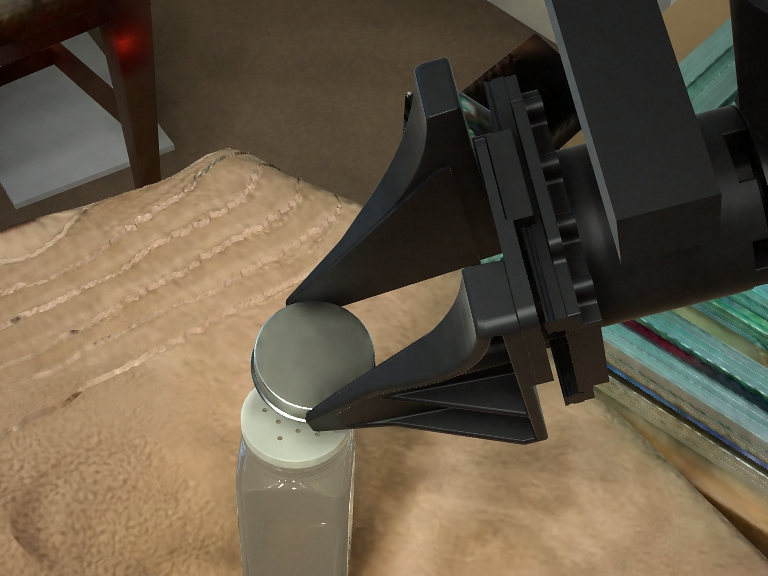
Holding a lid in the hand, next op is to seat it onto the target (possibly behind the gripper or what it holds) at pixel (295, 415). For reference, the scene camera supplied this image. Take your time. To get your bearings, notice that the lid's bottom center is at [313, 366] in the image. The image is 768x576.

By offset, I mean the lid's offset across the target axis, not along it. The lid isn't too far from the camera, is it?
Yes, it is.
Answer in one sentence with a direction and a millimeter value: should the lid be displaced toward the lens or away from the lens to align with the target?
It should be displaced 14 mm toward the lens.
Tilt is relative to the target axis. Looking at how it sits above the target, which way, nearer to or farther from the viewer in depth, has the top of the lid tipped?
Toward the viewer
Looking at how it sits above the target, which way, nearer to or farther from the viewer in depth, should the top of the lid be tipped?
Away from the viewer
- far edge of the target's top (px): [295, 370]
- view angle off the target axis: 35 deg
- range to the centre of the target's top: 48.5 cm
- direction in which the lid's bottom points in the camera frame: [-0.09, 0.45, 0.89]
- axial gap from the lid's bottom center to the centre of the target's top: 9 mm
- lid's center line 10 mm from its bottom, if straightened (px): [313, 348]
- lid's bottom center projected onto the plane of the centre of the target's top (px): [313, 381]
